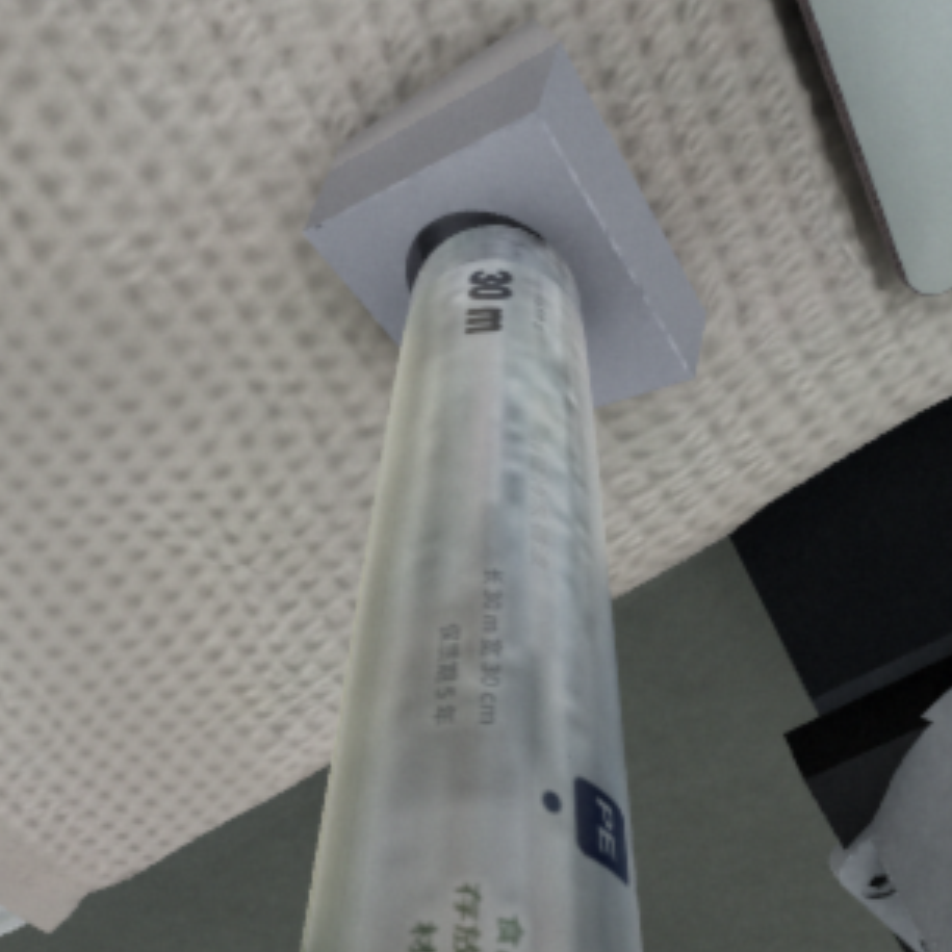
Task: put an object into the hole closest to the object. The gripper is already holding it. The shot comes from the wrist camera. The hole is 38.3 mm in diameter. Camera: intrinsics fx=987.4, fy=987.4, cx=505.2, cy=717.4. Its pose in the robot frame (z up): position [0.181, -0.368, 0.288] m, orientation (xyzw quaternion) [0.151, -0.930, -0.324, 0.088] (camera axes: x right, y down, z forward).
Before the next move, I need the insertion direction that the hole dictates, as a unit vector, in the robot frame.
[-0.12, -0.49, -0.86]

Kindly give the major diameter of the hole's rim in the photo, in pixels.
175 px

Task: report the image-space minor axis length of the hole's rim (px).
135 px

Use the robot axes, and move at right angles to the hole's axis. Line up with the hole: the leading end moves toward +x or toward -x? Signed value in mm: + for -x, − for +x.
-3

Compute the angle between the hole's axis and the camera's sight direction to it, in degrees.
43.0 degrees

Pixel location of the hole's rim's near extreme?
[511, 218]

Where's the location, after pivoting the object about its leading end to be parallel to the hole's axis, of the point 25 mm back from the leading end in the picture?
[468, 394]

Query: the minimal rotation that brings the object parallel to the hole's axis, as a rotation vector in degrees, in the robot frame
[-19, 6, -1]

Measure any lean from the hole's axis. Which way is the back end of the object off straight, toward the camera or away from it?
Toward the camera, by 18.9°.

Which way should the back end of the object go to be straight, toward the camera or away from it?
Away from the camera, by 18.9°.

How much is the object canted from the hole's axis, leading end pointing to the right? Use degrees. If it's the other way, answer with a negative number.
-7.1

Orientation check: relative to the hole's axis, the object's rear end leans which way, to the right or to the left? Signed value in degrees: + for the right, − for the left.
7.1

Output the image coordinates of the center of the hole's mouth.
[489, 288]

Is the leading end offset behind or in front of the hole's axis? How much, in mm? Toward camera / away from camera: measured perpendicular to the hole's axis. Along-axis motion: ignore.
In front, 1 mm

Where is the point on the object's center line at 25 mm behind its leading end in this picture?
[493, 368]

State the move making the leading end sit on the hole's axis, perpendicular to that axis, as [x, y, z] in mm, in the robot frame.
[2.7, 0.7, -0.8]

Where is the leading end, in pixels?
[495, 309]

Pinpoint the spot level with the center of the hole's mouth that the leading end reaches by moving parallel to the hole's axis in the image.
[501, 290]
